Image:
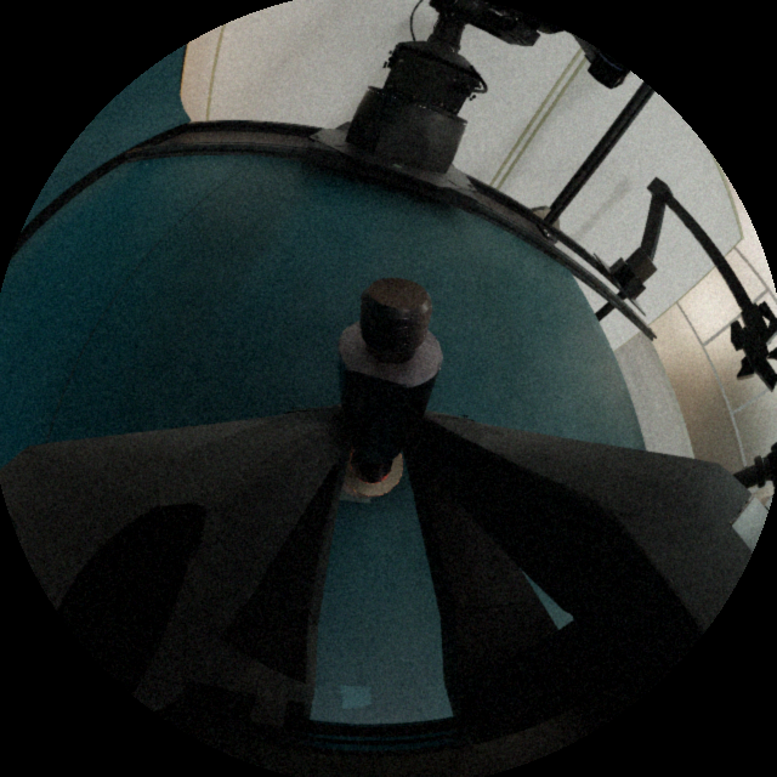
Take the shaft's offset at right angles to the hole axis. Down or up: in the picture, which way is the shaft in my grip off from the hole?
down

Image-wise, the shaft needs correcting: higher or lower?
Higher

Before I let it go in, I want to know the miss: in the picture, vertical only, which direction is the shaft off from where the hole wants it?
Down

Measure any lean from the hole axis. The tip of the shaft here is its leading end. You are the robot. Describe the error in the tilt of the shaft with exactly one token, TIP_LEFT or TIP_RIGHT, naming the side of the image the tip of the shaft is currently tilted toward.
TIP_RIGHT

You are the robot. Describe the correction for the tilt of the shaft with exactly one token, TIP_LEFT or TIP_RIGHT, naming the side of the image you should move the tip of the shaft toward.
TIP_LEFT

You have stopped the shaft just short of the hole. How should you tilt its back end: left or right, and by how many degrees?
Right, 13°

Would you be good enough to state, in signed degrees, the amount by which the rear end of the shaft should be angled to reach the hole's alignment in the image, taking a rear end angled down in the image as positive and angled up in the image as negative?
+10°

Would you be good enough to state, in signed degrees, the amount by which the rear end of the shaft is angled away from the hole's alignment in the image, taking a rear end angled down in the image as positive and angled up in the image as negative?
-10°

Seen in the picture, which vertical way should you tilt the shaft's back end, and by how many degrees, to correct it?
Down, 10°
